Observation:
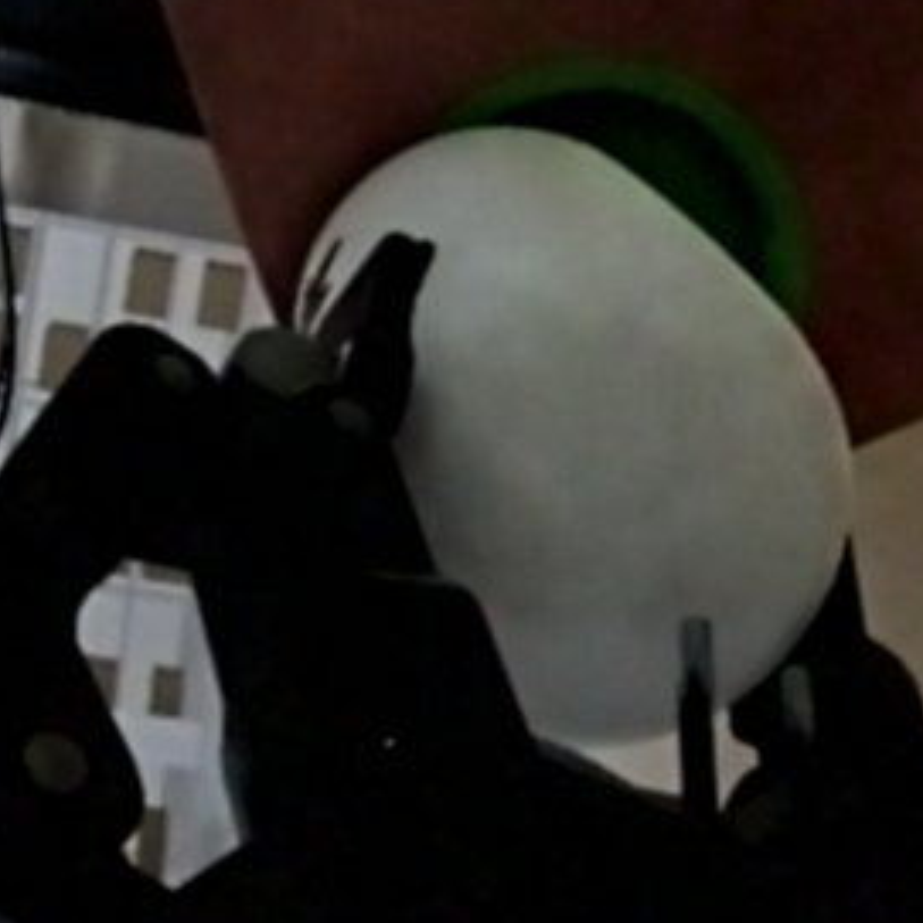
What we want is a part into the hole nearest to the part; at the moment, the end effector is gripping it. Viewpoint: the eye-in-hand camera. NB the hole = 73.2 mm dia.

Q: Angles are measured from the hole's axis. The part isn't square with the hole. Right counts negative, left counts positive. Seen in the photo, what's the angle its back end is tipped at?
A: 2°
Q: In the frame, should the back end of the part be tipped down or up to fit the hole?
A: up
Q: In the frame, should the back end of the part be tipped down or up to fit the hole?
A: up
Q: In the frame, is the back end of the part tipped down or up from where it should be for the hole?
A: down
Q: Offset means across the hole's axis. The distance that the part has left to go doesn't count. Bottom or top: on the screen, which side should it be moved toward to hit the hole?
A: top
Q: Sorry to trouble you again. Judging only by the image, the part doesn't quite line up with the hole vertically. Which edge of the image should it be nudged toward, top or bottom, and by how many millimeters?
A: Top, 4.1 mm
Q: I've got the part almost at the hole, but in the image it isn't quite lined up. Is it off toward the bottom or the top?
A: bottom
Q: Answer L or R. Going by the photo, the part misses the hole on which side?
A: L
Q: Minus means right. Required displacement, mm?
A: -18.7 mm
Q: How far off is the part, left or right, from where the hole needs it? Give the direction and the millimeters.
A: 18.7 mm left
